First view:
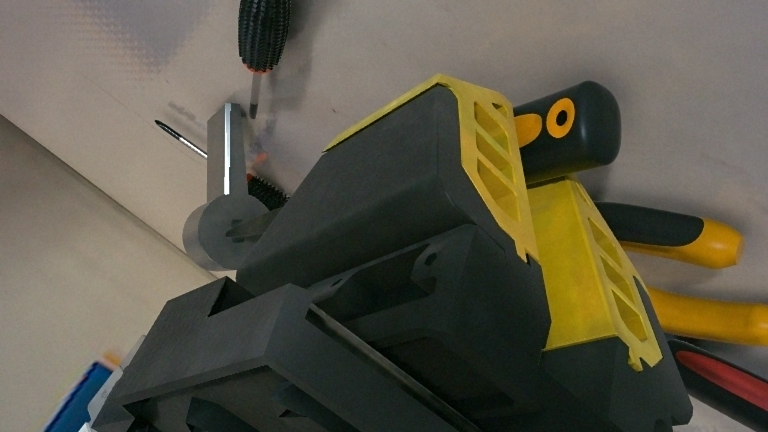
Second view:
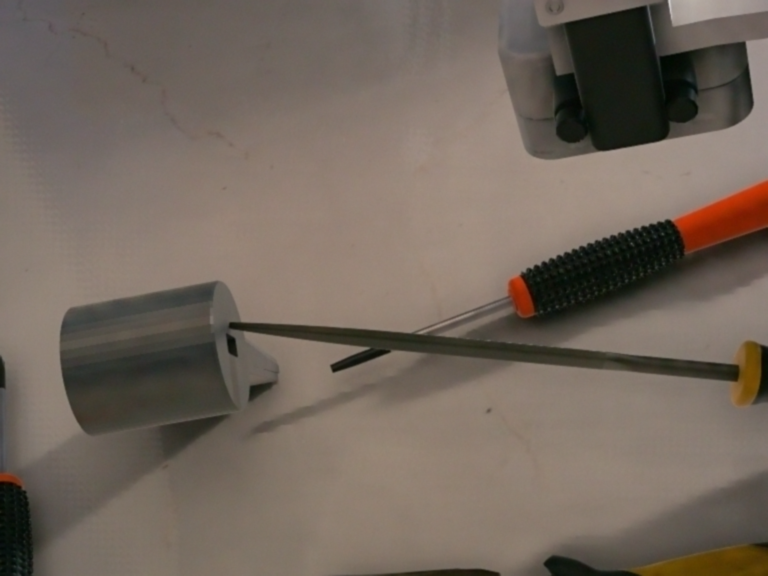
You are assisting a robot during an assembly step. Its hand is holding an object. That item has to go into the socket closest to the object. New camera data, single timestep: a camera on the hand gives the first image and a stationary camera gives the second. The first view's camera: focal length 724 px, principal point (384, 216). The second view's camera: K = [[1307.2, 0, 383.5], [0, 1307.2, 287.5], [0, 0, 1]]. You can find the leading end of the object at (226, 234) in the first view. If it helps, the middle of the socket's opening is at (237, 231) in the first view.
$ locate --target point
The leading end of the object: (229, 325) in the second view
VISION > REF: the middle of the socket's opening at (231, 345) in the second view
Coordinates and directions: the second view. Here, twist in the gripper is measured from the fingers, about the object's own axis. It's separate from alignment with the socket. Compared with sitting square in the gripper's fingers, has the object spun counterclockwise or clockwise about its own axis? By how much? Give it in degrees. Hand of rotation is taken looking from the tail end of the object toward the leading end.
counterclockwise, 24 deg
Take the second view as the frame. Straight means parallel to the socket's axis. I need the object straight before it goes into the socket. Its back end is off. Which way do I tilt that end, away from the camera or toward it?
Toward the camera.
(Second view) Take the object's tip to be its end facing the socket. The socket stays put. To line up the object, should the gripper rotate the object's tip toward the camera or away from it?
Rotate the tip 2° away from the camera.
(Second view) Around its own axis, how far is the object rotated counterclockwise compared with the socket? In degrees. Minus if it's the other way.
-13
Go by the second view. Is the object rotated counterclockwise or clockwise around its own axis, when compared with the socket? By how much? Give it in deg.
clockwise, 13 deg
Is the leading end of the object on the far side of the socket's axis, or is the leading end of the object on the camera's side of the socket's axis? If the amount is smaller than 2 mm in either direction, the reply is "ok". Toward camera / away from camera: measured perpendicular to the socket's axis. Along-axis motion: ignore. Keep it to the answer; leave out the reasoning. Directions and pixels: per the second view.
ok
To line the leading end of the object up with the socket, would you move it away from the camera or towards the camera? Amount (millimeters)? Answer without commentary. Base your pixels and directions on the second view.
away, 0.6 mm
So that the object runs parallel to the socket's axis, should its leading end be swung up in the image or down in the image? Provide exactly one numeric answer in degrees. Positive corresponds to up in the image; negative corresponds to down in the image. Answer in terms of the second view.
-15
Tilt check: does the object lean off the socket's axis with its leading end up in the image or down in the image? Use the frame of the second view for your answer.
up
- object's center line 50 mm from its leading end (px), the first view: (296, 213)
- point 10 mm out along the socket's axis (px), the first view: (244, 229)
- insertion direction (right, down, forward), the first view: [-0.42, 0.09, 0.90]
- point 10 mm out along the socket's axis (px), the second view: (274, 337)
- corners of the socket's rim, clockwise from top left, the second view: (225, 332), (235, 337), (238, 358), (228, 353)
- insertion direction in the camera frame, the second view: [-0.98, 0.18, 0.10]
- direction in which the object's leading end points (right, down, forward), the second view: [-0.99, -0.09, 0.08]
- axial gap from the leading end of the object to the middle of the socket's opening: 0.3 mm
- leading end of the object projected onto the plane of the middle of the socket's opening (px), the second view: (227, 325)
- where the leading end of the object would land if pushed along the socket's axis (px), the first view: (226, 234)
